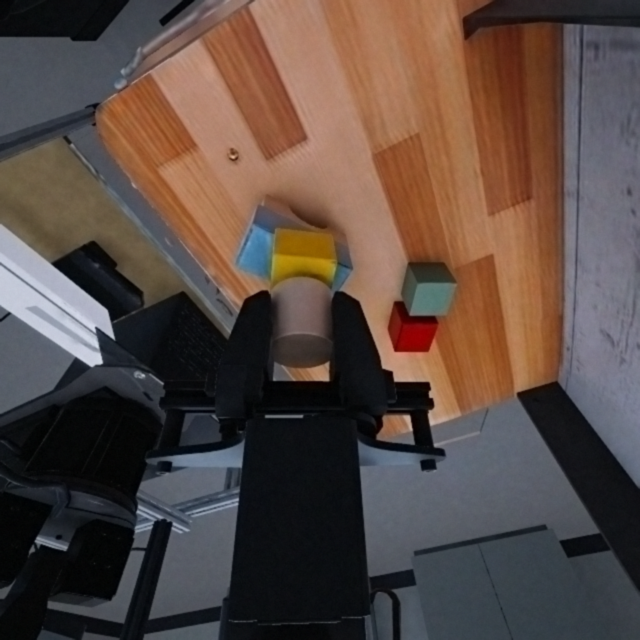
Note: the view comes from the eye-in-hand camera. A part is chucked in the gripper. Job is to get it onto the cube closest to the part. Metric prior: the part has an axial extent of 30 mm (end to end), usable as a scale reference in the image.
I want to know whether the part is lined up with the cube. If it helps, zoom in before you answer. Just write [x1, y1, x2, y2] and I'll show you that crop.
[210, 230, 350, 370]
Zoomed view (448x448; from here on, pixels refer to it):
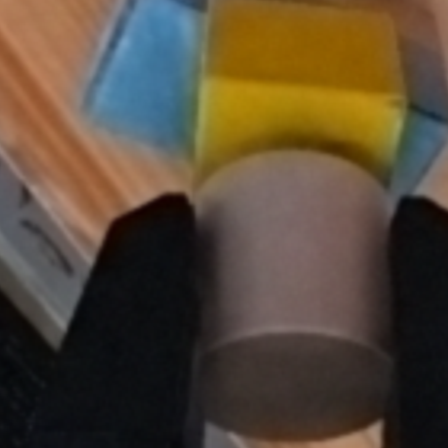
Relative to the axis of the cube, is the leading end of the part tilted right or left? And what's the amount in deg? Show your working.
Leading end at [292, 213]
30 mm back along its center line: [290, 390]
If it were straight, that would be at [294, 353]
The difference has a component of 5.2 px left
At about 7.84 px/mm, that's 5.2 / 7.84 = 0.7 mm
Its tail end leans asin(0.7 / 30) = 1° that way, so its leading end points right
Final answer: right, 1°
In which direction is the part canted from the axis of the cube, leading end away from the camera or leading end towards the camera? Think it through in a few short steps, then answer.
Leading end at [292, 213]
30 mm back along its center line: [290, 390]
If it were straight, that would be at [294, 353]
The difference has a component of 41.9 px away from the camera
At about 5.66 px/mm, that's 41.9 / 5.66 = 7.4 mm
Its tail end leans asin(7.4 / 30) = 14° that way, so its leading end points towards the camera
Final answer: towards
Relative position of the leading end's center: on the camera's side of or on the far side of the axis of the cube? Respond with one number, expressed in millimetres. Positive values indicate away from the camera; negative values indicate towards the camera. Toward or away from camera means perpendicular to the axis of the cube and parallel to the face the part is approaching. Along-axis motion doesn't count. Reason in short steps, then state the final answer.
Leading end at [292, 213], cube at [294, 175]
Gap along the axis ≈ 5.4 mm
Pushed straight on, it lands at [291, 192]
Its miss has a component of 17.6 px away from the camera
Scale that way ≈ 5.57 px/mm
Offset = 17.6 / 5.57 = 3.2 mm
Final answer: +3.2
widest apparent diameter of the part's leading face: 200 px
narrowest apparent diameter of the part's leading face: 128 px
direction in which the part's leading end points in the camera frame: [-0.02, -0.81, 0.59]
